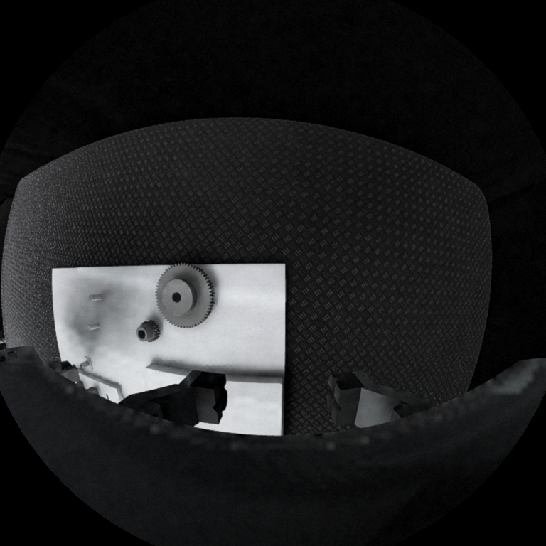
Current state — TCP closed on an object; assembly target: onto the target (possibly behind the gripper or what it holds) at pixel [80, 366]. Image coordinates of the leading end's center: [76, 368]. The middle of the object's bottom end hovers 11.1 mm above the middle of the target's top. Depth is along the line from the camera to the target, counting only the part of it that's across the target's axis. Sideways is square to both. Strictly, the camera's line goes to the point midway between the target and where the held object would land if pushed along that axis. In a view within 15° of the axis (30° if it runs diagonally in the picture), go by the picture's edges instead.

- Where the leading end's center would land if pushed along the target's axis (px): [81, 366]
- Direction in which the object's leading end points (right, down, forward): [0.26, -0.11, 0.96]

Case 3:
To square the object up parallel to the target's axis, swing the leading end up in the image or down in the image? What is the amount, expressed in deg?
Unclear from this view: somewhere between 19.0 degrees up and 12.0 degrees down. I'd look again from closer, or from another side.
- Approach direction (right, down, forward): [0.03, 0.03, 1.00]

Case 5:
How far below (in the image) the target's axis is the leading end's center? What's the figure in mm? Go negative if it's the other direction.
0.9

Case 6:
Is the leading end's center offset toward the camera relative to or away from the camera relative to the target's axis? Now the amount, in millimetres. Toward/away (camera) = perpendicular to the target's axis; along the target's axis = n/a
Unclear from this view: probably between 4.0 mm toward and 10.0 mm away. I'd look again from closer, or from another side.

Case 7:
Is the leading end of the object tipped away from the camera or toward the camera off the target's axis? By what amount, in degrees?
Unclear from this view: probably between 40.0 degrees toward and 8.0 degrees toward. I'd look again from closer, or from another side.
